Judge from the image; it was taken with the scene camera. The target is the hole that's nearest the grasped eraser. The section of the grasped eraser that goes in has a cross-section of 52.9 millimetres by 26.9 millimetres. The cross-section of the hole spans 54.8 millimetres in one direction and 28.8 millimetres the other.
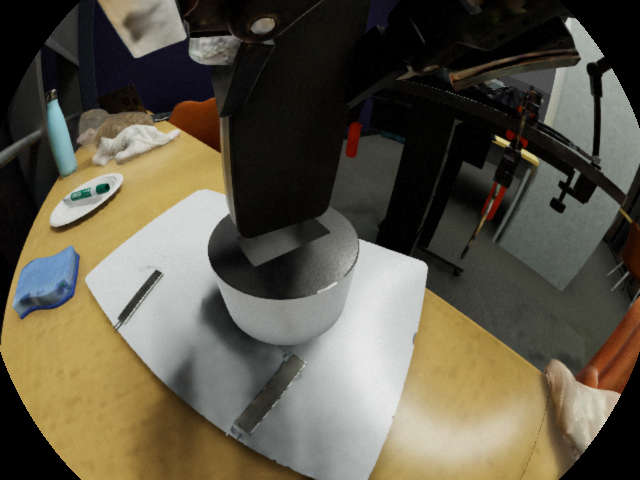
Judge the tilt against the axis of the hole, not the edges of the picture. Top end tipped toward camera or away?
toward

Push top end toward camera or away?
away

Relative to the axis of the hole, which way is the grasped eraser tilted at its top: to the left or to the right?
Right

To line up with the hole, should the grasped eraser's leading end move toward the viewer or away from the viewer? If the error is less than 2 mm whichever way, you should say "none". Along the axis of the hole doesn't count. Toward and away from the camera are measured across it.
Away

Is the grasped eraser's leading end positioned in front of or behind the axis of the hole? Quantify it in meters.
0.0037 m in front

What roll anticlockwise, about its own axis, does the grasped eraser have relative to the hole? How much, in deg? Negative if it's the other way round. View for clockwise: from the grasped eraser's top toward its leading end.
-4

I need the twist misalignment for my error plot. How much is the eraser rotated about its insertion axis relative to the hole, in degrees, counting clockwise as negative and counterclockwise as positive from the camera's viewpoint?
-4°

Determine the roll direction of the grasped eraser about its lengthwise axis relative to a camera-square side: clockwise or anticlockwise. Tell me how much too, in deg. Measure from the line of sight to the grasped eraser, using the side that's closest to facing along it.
27° anticlockwise

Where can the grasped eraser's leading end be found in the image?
(277, 213)

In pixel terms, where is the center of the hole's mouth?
(283, 235)

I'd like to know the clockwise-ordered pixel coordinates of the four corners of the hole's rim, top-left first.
(233, 238), (305, 211), (331, 232), (254, 267)

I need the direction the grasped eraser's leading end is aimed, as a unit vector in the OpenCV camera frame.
[-0.14, 0.71, 0.69]

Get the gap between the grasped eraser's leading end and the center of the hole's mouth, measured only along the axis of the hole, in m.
0.0189

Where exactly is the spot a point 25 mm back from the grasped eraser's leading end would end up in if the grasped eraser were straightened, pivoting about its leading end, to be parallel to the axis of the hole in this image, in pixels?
(275, 172)

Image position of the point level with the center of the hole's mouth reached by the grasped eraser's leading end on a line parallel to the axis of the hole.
(278, 239)
